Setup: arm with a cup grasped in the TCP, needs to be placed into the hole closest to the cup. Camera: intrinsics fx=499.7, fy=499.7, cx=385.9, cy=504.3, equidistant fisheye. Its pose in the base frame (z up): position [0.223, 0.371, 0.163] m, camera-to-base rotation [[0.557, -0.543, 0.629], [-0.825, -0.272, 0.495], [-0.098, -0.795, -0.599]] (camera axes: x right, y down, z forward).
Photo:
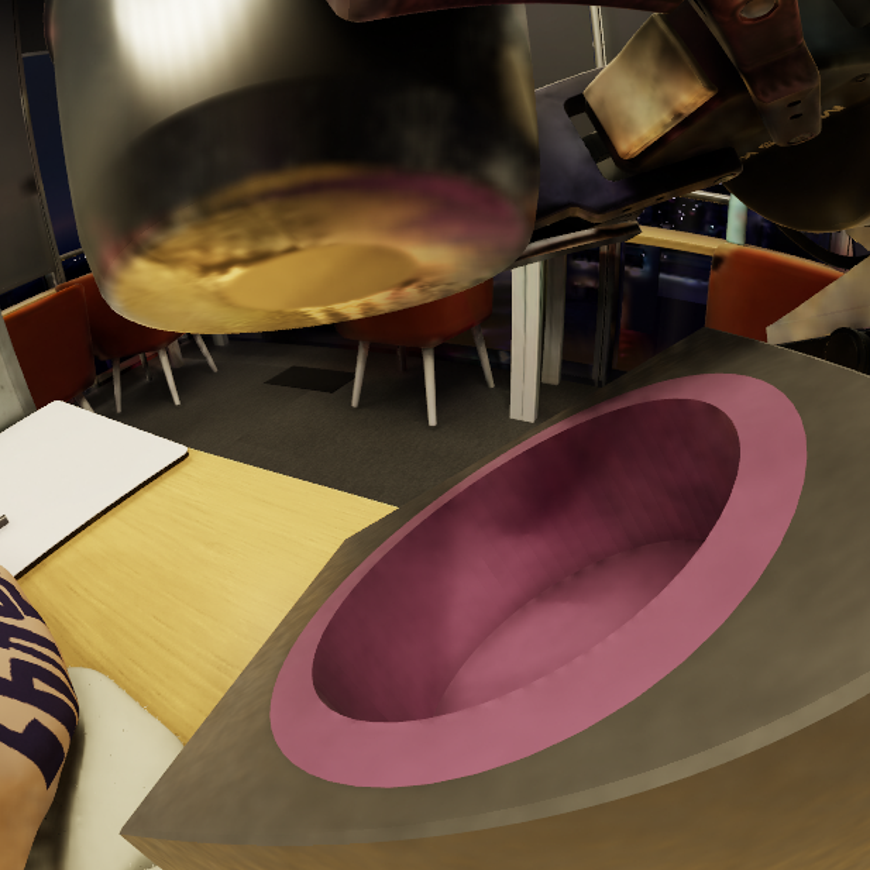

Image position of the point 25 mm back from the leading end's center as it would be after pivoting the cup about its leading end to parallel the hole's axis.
[223, 160]
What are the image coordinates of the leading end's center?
[319, 282]
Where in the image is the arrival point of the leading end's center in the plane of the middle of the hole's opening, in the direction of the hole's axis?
[504, 541]
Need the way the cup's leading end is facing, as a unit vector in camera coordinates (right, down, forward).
[0.15, 0.98, 0.15]
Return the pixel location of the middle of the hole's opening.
[505, 529]
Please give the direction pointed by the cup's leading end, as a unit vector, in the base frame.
[-0.36, -0.31, -0.88]
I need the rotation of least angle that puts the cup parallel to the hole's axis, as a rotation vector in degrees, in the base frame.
[-17, -17, 13]
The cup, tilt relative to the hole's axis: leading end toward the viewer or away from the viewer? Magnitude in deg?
5.2 deg toward
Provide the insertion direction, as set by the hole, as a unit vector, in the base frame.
[0.00, -0.61, -0.79]
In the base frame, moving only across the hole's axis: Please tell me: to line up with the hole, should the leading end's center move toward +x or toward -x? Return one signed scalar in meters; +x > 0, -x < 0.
+0.0036
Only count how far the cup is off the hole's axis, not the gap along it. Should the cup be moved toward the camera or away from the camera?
away from the camera
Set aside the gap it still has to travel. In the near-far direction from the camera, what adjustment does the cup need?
Move it farther from the camera.
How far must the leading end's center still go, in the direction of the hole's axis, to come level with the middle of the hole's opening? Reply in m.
0.0437 m
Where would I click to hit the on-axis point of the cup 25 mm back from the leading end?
[300, 132]
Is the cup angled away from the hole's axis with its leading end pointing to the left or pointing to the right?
left
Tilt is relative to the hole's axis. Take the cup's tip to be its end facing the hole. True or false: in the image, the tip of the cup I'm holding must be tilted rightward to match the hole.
True
